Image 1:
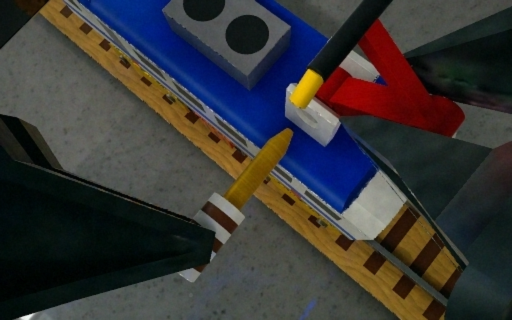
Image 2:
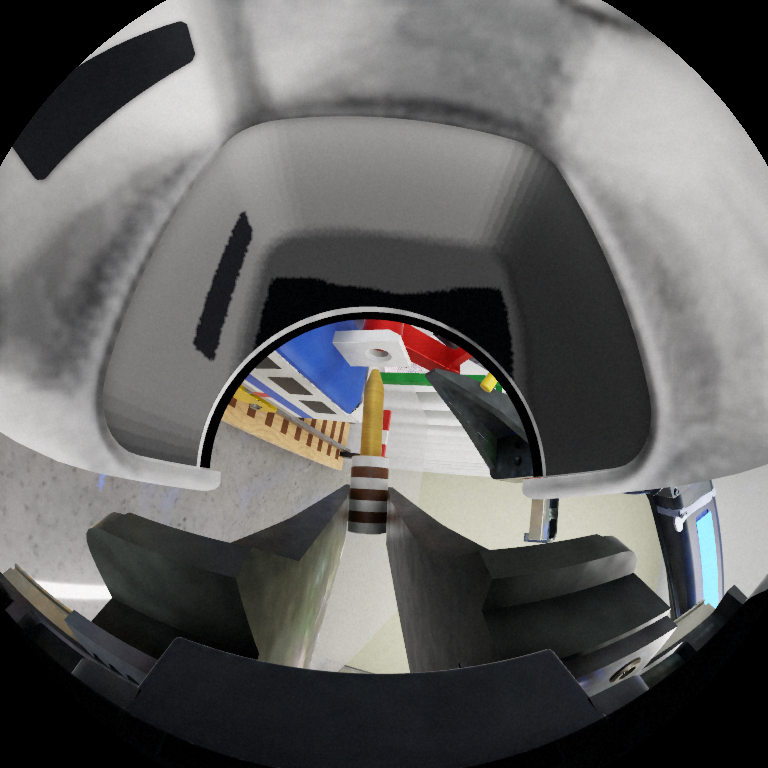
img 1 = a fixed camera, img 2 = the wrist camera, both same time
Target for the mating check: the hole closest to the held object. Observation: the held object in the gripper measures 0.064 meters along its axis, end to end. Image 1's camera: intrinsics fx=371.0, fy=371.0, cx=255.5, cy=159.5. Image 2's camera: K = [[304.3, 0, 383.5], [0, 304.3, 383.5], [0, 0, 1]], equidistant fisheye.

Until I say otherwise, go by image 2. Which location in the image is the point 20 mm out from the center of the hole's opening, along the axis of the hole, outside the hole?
(369, 398)

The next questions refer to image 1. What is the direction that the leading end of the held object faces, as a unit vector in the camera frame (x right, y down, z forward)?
[0.62, -0.75, 0.23]

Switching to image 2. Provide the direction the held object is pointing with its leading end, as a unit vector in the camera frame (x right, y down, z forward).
[0.04, -0.93, 0.37]

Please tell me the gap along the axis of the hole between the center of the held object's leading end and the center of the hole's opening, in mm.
8.3 mm

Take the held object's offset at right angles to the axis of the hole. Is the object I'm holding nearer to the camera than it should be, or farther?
It's nearer than it should be.

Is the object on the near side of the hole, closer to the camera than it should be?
Yes

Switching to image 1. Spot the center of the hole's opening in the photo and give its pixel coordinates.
(307, 118)

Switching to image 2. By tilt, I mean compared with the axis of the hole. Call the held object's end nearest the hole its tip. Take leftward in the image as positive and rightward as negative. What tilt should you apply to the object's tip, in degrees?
-8°

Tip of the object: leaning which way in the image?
Left

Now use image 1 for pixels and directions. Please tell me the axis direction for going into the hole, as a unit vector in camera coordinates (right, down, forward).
[0.65, -0.76, 0.10]

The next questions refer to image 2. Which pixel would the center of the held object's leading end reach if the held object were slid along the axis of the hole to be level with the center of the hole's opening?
(379, 352)

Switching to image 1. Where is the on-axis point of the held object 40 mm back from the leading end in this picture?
(222, 214)

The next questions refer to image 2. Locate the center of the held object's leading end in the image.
(375, 370)

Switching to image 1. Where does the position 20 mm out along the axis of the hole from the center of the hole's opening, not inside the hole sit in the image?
(274, 157)

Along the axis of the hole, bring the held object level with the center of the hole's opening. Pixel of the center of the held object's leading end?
(304, 114)

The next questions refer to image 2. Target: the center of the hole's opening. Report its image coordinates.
(378, 355)

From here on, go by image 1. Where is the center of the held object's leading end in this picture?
(290, 130)
